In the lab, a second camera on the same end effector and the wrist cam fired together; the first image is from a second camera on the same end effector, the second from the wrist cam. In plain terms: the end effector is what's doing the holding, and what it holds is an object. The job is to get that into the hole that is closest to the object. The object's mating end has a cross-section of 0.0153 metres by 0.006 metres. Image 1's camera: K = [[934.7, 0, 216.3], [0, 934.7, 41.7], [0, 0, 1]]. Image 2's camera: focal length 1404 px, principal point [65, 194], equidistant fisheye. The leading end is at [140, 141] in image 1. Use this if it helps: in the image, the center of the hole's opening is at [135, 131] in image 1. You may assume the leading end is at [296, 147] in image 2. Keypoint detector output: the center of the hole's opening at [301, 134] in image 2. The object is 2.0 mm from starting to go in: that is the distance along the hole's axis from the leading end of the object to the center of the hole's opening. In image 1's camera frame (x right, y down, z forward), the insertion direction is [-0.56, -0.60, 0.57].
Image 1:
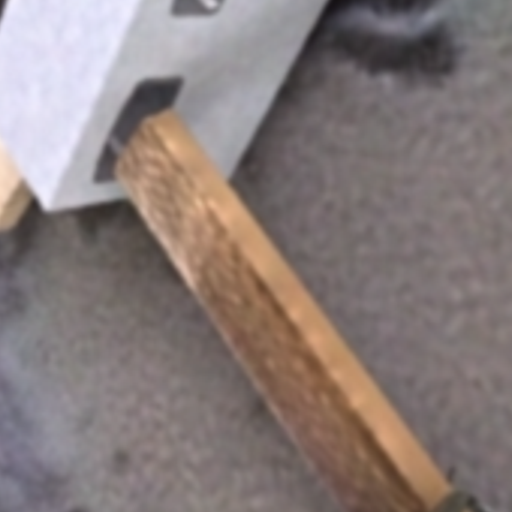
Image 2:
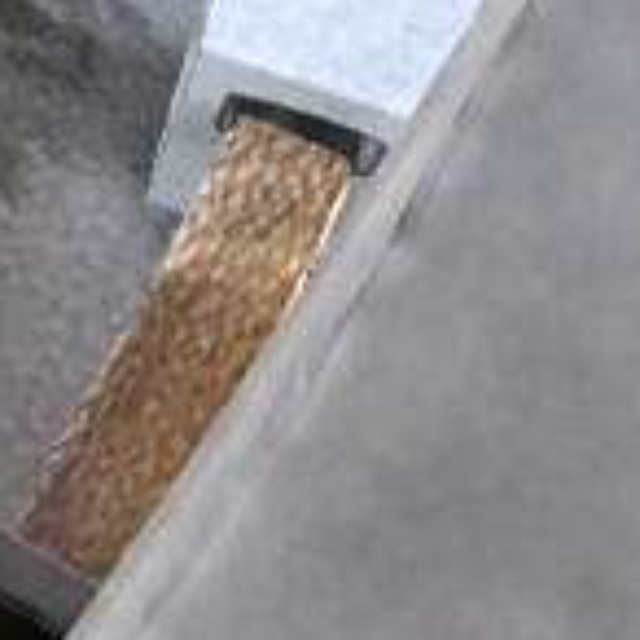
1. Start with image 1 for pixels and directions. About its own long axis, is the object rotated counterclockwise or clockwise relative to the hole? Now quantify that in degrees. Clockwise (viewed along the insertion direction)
10 deg counterclockwise
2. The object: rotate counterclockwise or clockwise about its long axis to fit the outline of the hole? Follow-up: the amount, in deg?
10 deg clockwise
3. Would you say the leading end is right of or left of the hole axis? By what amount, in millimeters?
0.3 mm left
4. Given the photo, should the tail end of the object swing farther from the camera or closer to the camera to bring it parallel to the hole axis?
Closer
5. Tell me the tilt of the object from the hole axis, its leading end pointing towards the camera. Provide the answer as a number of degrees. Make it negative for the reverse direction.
14
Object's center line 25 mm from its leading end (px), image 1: [237, 279]
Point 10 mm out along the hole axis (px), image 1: [170, 176]
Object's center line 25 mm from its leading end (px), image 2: [204, 326]
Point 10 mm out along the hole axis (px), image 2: [284, 205]
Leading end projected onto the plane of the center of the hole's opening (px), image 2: [299, 133]
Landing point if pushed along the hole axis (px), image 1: [134, 132]
